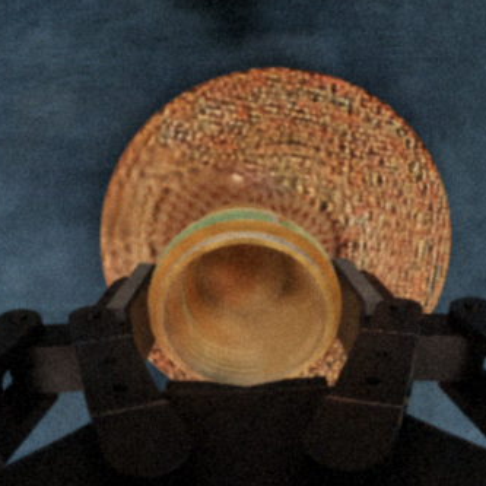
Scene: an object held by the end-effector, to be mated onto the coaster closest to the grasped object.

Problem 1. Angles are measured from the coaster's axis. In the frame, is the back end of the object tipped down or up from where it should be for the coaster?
down
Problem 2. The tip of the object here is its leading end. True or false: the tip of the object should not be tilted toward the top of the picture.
True
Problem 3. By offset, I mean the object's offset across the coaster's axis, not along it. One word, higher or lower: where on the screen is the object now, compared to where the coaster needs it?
lower
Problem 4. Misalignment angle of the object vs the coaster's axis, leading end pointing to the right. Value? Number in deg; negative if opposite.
0
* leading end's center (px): (243, 261)
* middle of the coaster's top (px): (277, 253)
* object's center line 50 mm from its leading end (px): (245, 318)
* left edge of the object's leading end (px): (182, 260)
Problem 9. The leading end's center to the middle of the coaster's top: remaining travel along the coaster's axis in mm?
Unclear from nearly end-on: probably 0 to 17 mm. A look from the side would settle it.
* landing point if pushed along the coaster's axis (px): (243, 255)
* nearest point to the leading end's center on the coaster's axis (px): (279, 258)
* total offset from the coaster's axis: 14.4 mm
